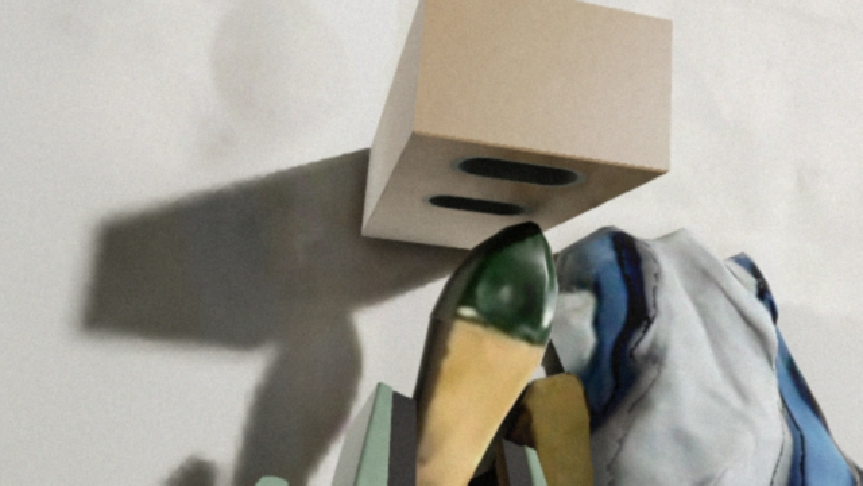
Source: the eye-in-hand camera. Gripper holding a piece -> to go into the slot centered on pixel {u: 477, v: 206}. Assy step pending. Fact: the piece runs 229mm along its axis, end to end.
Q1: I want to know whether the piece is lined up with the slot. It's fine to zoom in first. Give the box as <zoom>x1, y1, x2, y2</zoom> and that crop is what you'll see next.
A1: <zoom>260, 86, 660, 486</zoom>
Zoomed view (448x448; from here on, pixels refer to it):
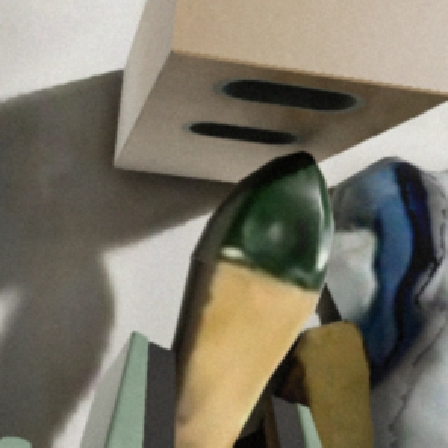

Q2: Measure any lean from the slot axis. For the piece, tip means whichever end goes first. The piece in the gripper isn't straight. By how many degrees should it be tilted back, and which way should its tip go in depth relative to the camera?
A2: 5°, tip toward the camera

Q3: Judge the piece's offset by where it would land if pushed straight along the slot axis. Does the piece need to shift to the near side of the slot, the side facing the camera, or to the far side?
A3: near

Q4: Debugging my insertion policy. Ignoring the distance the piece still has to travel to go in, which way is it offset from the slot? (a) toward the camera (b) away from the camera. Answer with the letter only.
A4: b

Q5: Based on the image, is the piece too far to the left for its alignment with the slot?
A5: No

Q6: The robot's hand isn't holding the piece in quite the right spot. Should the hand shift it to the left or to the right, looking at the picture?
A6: It should shift it to the left.

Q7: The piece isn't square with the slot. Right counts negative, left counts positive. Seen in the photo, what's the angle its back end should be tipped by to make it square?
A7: -19°
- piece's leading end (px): x=306, y=154
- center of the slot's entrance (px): x=243, y=134
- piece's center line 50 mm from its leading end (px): x=238, y=316
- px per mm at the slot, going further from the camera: 0.9
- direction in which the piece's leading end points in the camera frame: [0.41, -0.89, 0.22]
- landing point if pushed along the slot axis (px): x=307, y=145
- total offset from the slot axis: 20 mm
